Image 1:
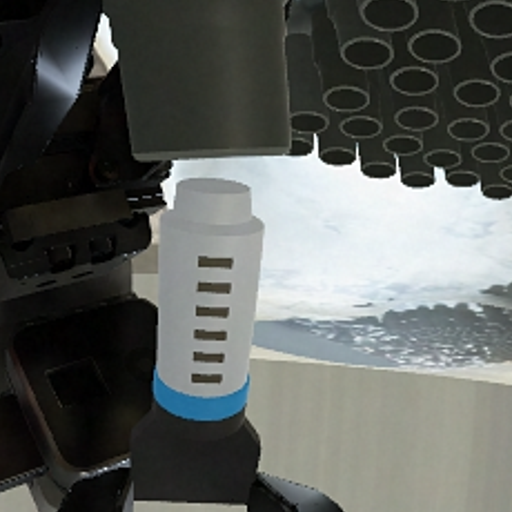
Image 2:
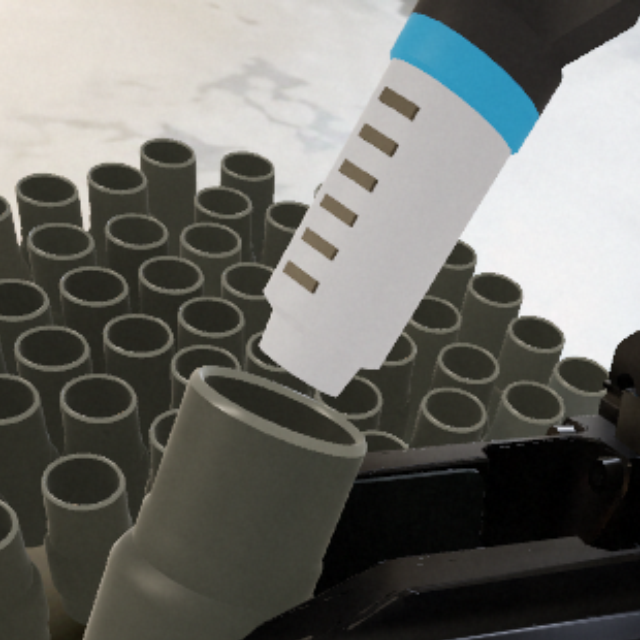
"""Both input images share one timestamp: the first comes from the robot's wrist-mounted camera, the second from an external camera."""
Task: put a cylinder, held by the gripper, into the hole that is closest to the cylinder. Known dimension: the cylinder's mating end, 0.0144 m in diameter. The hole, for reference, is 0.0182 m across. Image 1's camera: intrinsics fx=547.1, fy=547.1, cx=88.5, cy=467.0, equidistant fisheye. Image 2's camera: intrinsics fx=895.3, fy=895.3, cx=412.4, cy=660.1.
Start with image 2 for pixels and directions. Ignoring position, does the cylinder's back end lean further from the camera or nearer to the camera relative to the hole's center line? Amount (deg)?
2° further
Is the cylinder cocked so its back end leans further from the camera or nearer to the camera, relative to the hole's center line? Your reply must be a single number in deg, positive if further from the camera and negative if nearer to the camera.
2
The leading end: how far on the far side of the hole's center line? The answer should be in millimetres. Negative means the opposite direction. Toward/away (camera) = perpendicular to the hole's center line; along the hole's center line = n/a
0.0
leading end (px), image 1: (213, 185)
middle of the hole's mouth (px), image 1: (212, 154)
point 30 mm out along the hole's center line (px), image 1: (225, 359)
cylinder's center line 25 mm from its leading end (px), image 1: (204, 344)
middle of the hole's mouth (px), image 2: (283, 405)
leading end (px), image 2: (298, 370)
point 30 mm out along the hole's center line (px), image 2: (388, 122)
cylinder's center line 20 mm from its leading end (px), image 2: (397, 202)
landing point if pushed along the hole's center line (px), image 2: (285, 406)
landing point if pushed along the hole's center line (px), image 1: (210, 154)
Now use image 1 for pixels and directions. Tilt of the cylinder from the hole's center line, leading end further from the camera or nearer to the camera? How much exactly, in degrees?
8° nearer
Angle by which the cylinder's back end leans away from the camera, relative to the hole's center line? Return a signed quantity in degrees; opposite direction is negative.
8
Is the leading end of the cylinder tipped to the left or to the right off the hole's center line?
right
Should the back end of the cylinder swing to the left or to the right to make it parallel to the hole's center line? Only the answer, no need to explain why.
right
